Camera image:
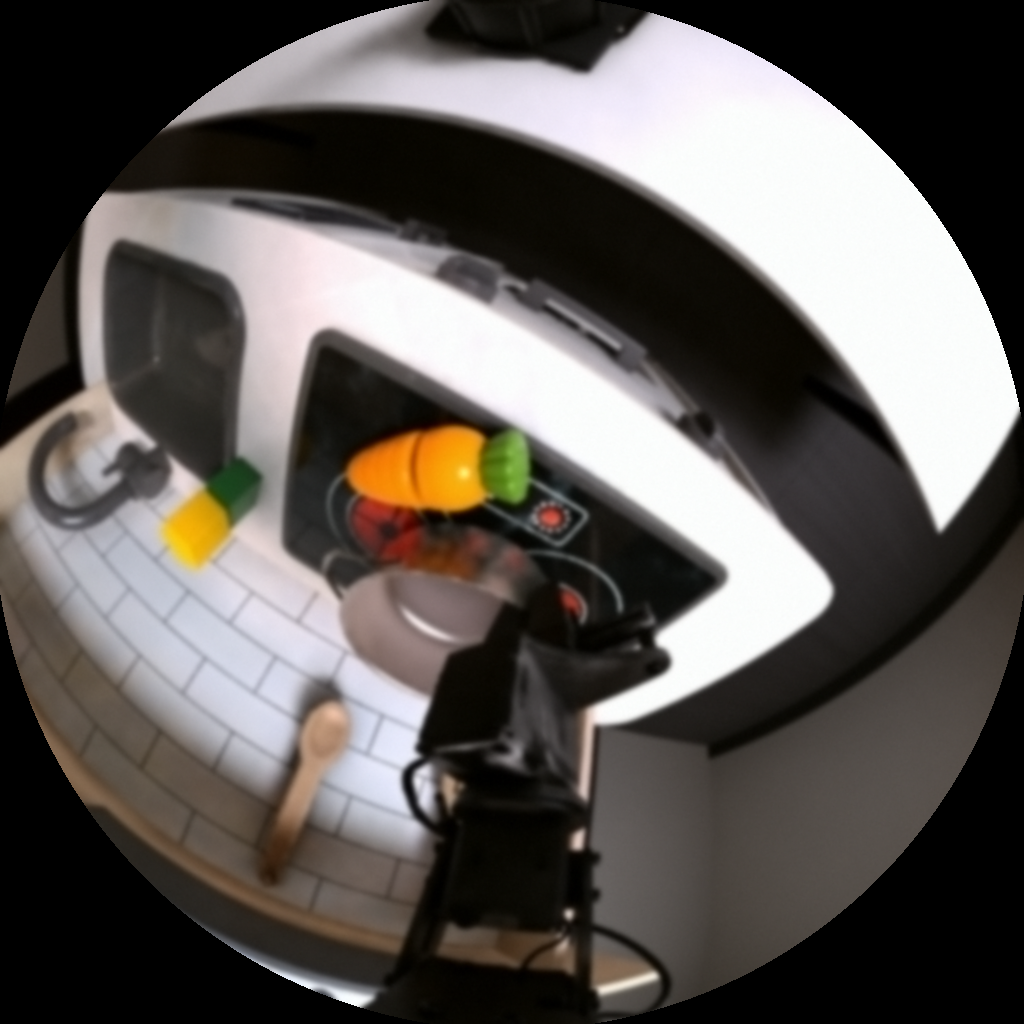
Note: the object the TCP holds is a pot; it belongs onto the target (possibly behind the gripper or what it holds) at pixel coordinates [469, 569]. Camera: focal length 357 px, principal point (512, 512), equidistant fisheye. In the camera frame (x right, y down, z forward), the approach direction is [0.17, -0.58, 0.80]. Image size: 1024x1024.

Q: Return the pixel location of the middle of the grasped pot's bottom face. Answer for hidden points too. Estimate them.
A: (464, 590)
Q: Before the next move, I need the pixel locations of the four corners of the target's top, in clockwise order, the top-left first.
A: (320, 341), (720, 580), (559, 686), (287, 549)
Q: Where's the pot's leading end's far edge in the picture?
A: (449, 634)
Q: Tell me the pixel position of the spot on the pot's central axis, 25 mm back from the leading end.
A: (455, 619)
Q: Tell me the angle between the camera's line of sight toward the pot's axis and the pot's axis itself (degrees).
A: 46.6
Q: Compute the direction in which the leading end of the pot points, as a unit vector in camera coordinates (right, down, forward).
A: [0.13, -0.52, 0.84]
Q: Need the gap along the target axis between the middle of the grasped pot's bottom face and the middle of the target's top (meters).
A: 0.0101
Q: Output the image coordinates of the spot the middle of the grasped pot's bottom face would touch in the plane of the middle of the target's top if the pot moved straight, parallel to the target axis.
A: (468, 578)
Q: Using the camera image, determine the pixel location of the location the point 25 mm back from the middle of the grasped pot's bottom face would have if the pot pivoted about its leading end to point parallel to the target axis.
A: (453, 621)
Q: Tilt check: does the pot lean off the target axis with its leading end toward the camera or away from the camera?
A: away
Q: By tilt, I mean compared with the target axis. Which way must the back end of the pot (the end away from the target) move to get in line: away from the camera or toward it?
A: Away from the camera
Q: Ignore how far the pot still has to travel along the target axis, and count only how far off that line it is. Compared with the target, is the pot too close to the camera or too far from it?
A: Too far
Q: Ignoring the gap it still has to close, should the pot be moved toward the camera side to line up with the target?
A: Yes
